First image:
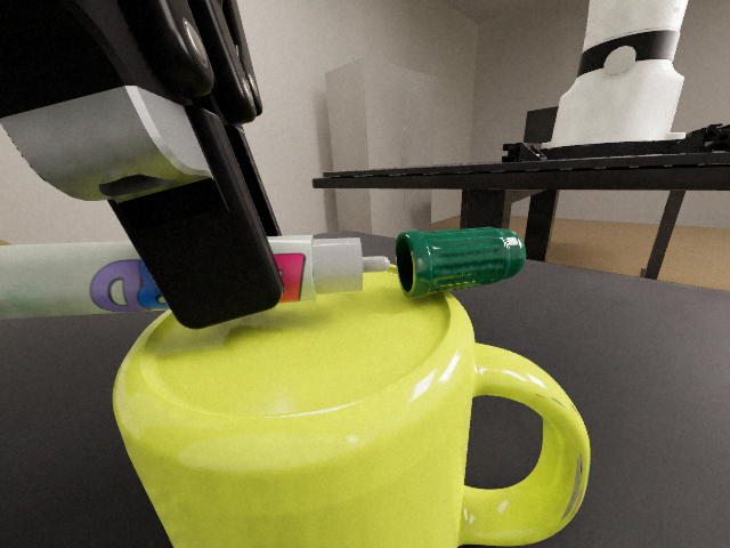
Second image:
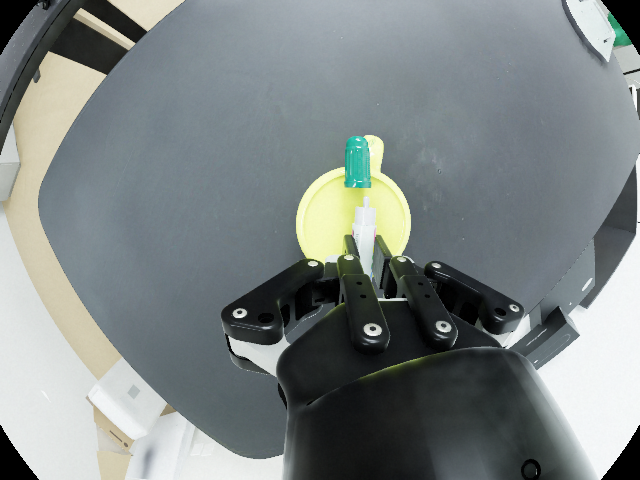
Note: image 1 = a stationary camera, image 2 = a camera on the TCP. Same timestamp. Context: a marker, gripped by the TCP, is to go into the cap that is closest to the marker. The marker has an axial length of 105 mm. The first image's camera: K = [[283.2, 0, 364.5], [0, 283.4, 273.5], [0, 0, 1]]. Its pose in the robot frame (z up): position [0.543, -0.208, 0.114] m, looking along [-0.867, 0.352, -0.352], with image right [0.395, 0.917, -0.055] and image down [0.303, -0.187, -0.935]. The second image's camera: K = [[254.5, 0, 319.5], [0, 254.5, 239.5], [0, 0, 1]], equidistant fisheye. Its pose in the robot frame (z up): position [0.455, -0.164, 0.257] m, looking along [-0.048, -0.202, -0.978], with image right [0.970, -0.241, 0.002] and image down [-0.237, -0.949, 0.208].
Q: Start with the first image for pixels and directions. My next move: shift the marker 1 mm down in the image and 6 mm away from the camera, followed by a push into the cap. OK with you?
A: No. Tilt the marker's rear end 4° down in the image and 2° toward the camera, pivoting on its leading end. Then make that move, and push it straight in.
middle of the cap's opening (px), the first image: (404,265)
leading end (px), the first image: (390,263)
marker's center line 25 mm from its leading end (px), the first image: (288,268)
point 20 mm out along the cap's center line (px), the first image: (331,273)
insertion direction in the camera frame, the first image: [0.98, -0.11, 0.14]
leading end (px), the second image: (366,196)
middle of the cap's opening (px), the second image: (357,187)
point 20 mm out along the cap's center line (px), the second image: (357,217)
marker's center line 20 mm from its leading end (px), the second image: (364,226)
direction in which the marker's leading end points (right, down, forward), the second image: [0.05, -0.99, -0.16]
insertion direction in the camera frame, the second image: [-0.01, -0.98, -0.21]
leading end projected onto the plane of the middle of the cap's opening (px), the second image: (366,187)
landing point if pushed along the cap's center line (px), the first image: (410,261)
